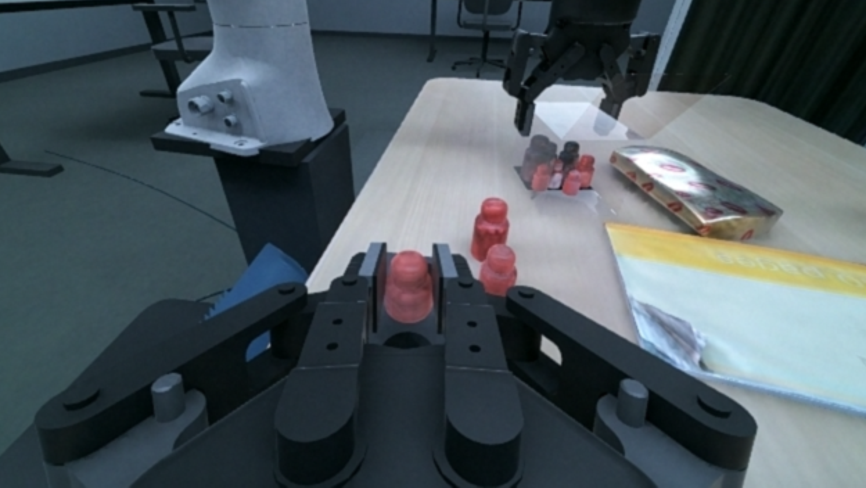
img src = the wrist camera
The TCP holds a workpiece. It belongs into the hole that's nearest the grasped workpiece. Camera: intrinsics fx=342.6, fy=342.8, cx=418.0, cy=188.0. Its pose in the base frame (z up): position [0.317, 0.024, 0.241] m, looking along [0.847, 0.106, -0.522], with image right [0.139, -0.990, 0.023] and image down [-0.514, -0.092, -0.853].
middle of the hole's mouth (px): (407, 357)
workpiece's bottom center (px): (408, 302)
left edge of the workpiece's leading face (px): (384, 302)
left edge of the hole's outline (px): (378, 357)
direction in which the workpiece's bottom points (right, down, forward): [-0.02, 0.82, 0.57]
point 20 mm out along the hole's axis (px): (407, 331)
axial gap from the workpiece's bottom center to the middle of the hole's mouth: 27.0 mm
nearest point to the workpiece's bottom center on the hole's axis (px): (407, 321)
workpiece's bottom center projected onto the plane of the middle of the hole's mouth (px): (408, 337)
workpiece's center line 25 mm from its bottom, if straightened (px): (409, 264)

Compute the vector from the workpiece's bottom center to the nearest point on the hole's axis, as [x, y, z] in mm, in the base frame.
[-10.6, -1.3, 0.0]

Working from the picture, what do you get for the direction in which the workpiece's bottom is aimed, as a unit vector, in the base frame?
[0.06, 0.01, -1.00]

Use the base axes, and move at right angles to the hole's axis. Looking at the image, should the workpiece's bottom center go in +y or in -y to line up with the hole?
-y

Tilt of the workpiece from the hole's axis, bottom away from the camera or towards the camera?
away

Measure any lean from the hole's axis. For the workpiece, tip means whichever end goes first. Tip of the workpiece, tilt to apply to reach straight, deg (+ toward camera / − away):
3.4°

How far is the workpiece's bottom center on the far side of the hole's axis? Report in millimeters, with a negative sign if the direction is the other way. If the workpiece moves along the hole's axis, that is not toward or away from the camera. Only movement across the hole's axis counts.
10.7

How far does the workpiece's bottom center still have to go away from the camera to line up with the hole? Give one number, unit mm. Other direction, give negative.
-10.7

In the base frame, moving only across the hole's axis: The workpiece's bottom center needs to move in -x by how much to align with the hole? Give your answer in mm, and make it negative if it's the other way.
10.6
